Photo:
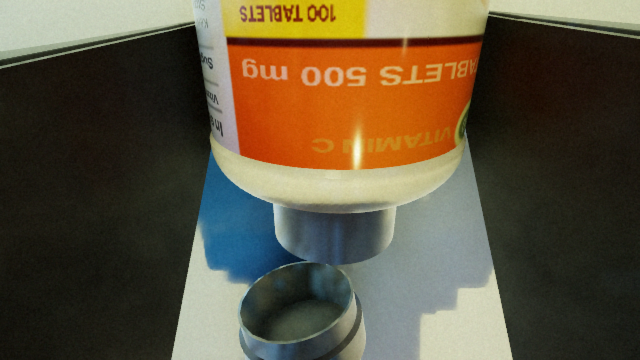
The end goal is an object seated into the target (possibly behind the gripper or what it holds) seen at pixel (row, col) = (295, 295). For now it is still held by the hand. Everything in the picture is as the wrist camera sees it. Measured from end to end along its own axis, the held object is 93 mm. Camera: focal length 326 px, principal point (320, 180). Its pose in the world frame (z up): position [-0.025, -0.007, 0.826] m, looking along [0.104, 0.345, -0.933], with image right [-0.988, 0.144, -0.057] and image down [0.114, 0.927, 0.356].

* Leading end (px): (333, 225)
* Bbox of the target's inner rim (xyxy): [240, 262, 350, 341]
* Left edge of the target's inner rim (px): (240, 308)
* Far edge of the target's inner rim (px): (292, 264)
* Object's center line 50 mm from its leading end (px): (338, 23)
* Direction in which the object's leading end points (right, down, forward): [0.00, 0.90, 0.44]
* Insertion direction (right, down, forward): [0.17, 0.92, 0.34]
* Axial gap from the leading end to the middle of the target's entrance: 24.2 mm
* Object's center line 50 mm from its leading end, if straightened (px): (298, 27)
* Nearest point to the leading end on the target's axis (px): (279, 228)
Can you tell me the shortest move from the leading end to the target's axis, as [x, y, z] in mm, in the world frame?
[15.9, 0.4, -2.5]
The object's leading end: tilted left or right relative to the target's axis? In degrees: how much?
Left, 9 degrees
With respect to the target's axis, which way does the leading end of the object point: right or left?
Left
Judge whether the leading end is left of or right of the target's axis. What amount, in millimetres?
Right, 15.1 mm
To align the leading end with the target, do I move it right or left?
Left
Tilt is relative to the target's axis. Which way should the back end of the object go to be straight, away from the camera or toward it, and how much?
Away from the camera, 7 degrees.
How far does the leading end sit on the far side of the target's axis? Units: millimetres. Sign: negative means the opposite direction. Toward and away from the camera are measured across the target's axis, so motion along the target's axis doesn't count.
-5.6
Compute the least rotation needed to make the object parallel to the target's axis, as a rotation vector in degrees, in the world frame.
[5, 0, 10]
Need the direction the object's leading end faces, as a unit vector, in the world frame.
[0.15, 0.98, -0.09]
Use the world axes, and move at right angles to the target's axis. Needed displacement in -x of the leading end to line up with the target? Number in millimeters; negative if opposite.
-15.9
